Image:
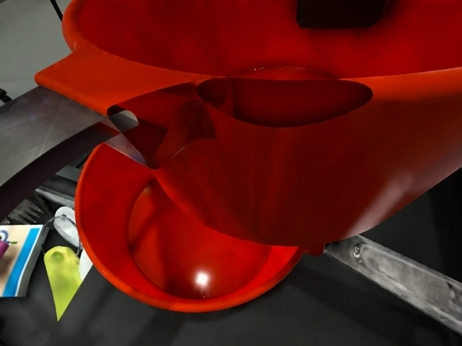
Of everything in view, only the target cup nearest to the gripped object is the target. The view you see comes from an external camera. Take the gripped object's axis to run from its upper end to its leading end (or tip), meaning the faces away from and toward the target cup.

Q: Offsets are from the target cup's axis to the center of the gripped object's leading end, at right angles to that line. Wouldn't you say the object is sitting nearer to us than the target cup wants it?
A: No
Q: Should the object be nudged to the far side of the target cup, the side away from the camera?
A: No
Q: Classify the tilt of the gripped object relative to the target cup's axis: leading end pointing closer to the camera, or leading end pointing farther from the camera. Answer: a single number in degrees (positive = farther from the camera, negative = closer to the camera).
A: -4
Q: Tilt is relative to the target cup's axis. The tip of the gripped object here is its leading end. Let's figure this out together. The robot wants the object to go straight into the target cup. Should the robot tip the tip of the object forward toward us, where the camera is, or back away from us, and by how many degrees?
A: Back away from us, 4 degrees.
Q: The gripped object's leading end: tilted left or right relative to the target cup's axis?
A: right
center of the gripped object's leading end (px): (272, 131)
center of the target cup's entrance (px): (200, 177)
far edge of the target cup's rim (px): (219, 103)
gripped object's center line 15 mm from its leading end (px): (278, 80)
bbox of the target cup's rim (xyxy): [81, 101, 311, 302]
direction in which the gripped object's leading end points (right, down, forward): [0.10, 0.57, 0.82]
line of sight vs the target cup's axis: 32°
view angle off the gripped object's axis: 50°
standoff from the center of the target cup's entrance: 0.0231 m
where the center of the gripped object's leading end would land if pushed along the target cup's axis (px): (255, 174)
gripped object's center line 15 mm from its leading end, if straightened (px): (290, 84)
